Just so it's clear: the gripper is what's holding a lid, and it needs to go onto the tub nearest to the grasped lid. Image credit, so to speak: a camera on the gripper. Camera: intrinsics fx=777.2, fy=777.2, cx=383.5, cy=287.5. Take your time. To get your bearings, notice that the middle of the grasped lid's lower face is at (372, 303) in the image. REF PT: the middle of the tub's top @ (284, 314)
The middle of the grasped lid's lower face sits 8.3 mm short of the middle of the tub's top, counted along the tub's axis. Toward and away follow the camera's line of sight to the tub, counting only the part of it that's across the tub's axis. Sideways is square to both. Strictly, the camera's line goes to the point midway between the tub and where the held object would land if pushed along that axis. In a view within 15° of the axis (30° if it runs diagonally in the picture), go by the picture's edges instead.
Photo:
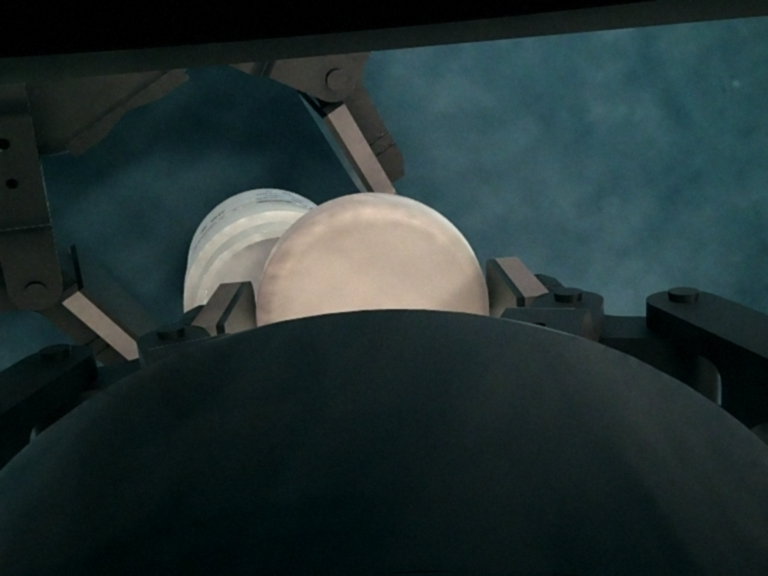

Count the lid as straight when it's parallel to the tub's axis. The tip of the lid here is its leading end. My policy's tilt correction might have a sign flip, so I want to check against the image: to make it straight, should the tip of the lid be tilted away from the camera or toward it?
The tip should be tilted toward the camera.

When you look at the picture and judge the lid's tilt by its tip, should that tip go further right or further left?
The tip should go further left.

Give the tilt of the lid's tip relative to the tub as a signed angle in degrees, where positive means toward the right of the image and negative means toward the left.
+10°

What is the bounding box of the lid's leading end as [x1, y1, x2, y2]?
[259, 192, 484, 406]

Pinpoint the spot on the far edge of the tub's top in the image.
(321, 385)

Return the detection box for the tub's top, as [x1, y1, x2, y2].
[194, 229, 369, 394]

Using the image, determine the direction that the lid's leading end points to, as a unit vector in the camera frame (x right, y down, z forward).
[-0.04, -0.30, 0.95]

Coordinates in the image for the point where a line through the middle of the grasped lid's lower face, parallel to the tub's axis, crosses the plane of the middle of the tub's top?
(365, 293)
